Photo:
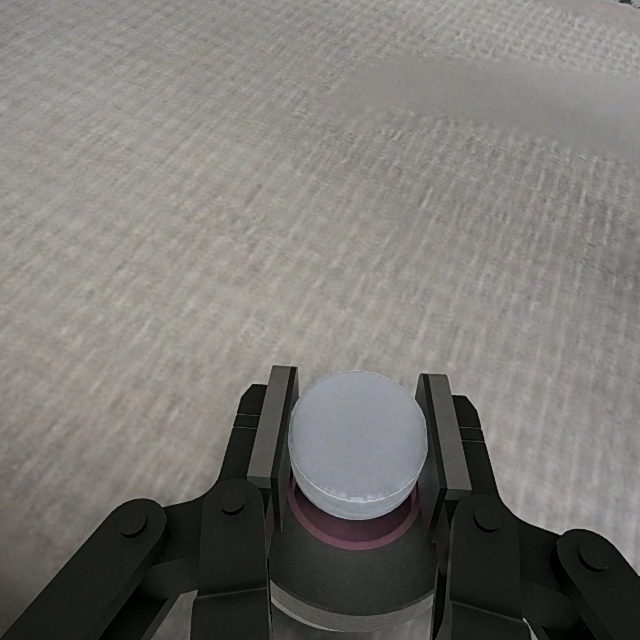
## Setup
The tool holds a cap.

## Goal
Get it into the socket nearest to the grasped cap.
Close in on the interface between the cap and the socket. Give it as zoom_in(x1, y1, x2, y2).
zoom_in(260, 340, 530, 610)
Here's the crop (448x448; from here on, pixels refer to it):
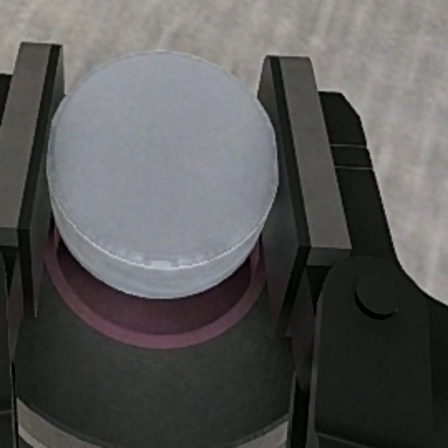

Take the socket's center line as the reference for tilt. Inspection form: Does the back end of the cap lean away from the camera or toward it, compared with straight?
The back end leans 10.2° toward the camera.

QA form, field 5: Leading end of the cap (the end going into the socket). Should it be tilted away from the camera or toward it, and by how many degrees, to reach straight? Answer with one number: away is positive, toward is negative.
-10.2°

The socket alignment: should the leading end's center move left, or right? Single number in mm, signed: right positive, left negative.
0.5

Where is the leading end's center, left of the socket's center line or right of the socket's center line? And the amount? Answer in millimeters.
Left, 0.5 mm

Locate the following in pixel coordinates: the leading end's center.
[157, 190]

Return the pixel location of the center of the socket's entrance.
[156, 232]

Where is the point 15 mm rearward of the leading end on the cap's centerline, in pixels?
[162, 152]

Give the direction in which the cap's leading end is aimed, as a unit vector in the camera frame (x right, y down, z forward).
[0.01, 0.60, 0.80]

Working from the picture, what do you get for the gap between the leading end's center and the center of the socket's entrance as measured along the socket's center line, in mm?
14.2 mm

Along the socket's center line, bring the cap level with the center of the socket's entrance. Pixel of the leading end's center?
[152, 235]

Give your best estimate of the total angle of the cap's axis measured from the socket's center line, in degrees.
10.3°
